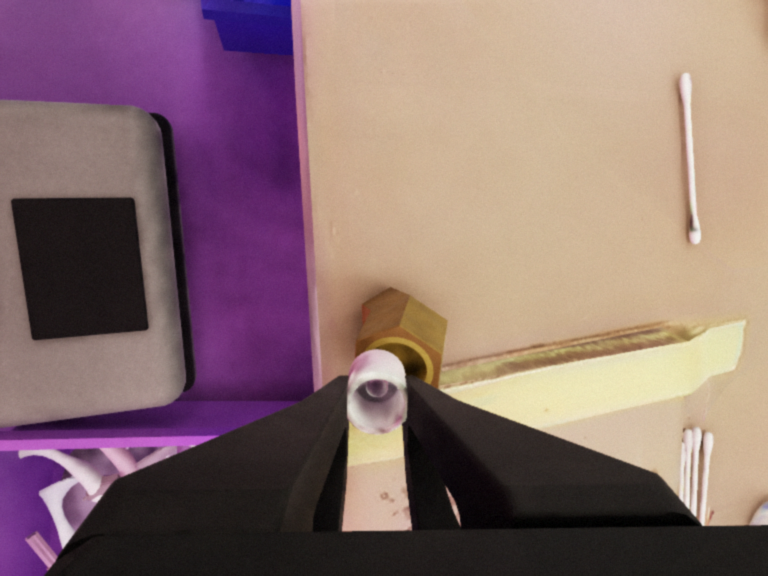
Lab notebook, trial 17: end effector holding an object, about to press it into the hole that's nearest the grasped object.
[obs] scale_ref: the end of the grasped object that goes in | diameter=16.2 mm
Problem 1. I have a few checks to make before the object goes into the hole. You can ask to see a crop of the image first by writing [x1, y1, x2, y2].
[290, 310, 430, 450]
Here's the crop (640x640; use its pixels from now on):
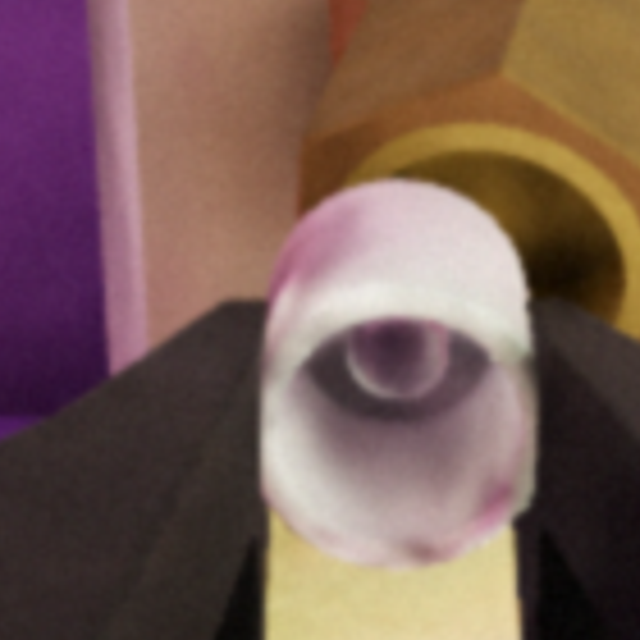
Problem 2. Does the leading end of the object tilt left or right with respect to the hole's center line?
Left
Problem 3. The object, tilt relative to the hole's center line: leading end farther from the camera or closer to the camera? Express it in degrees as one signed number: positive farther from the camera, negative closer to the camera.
15
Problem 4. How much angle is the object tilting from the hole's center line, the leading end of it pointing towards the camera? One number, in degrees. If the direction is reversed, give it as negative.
-15
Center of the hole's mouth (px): [487, 269]
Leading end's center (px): [397, 298]
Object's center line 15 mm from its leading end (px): [398, 411]
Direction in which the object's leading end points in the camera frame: [-0.02, -0.21, 0.98]
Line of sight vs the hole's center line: 36°
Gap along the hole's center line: 4 mm
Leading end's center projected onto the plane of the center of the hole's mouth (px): [412, 258]
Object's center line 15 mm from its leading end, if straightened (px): [337, 456]
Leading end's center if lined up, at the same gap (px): [475, 310]
